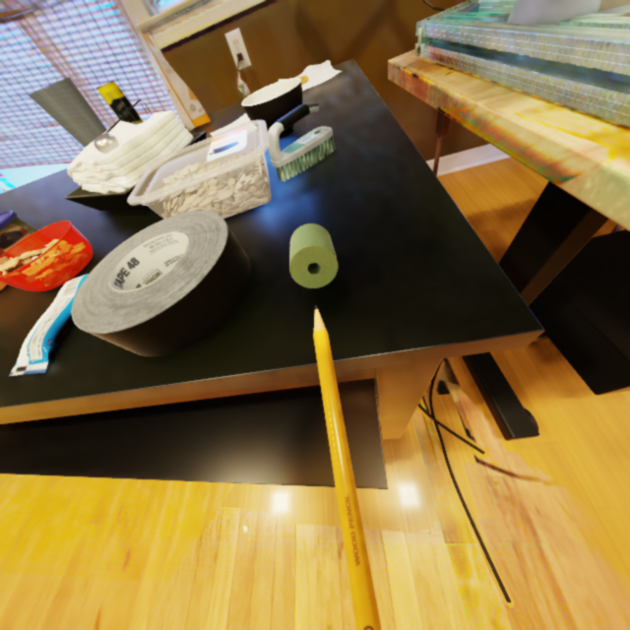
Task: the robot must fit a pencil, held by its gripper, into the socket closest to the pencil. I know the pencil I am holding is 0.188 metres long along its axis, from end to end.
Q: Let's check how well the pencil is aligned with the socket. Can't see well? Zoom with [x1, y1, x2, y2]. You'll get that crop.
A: [240, 200, 390, 350]
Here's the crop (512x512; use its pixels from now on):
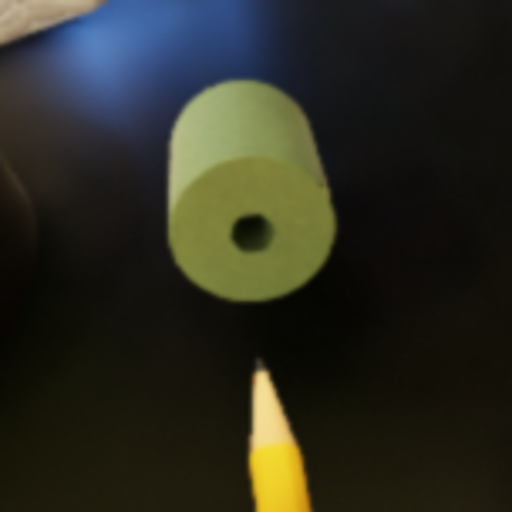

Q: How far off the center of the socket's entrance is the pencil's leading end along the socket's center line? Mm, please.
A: 46 mm

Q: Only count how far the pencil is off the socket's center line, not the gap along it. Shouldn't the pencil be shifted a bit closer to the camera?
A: No

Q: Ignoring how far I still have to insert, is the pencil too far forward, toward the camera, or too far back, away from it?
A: It's too far forward.

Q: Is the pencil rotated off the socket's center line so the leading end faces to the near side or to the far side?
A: near side

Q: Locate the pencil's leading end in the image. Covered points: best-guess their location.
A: [258, 358]

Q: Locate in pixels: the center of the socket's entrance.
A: [252, 233]

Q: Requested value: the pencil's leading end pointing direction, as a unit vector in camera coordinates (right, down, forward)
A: [-0.14, -0.88, 0.46]

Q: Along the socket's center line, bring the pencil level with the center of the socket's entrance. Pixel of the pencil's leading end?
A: [242, 219]
